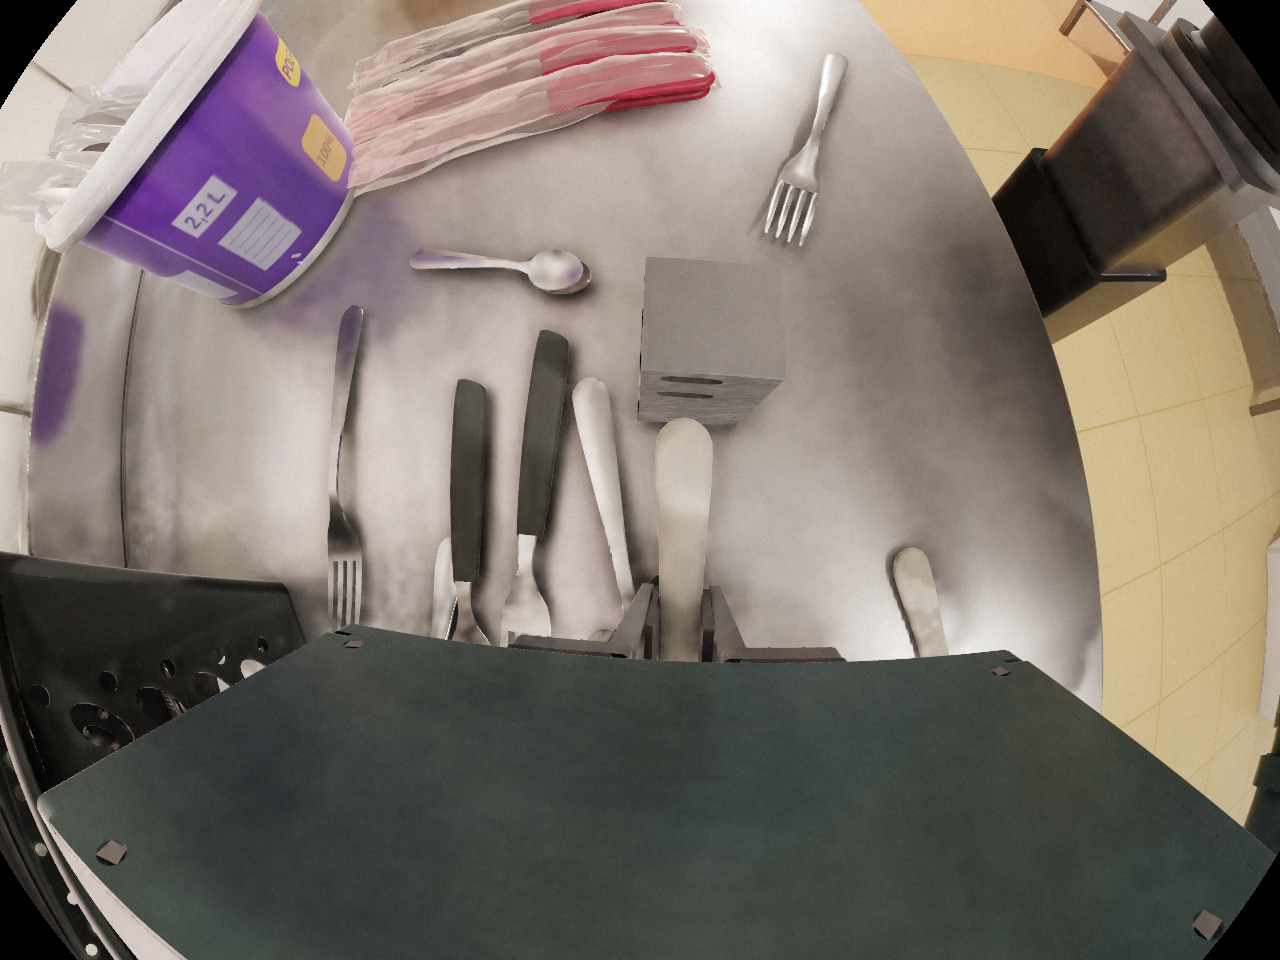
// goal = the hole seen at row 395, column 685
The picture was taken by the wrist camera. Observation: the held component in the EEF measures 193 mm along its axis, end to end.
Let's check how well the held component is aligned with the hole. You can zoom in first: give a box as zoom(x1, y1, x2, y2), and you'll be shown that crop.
zoom(520, 300, 840, 620)
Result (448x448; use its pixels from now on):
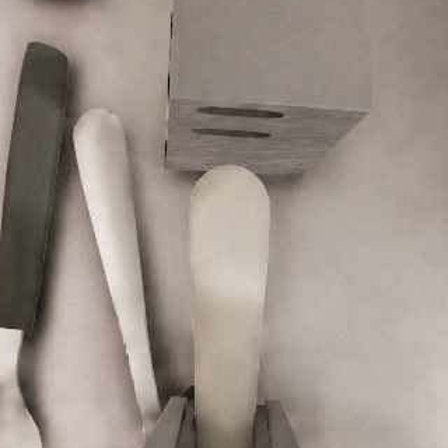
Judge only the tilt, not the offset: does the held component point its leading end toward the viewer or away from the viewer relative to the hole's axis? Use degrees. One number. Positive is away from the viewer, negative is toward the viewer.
-3
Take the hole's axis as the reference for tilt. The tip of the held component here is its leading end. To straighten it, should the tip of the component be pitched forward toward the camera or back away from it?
The tip should be pitched back away from the camera.
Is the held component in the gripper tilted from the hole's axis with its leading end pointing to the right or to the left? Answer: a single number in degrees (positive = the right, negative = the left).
-1
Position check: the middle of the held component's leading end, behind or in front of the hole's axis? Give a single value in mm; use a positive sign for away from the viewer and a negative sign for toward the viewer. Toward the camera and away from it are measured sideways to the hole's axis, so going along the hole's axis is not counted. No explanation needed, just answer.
-6.9
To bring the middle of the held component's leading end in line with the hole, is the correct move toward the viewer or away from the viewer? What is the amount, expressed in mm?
6.9 mm away
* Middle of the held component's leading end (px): (230, 165)
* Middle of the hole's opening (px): (231, 133)
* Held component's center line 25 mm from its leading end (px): (228, 268)
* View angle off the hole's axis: 75°
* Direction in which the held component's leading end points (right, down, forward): [0.02, -1.00, 0.03]
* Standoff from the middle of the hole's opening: 9.7 mm
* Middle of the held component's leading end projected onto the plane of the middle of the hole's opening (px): (231, 126)
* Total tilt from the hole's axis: 3°
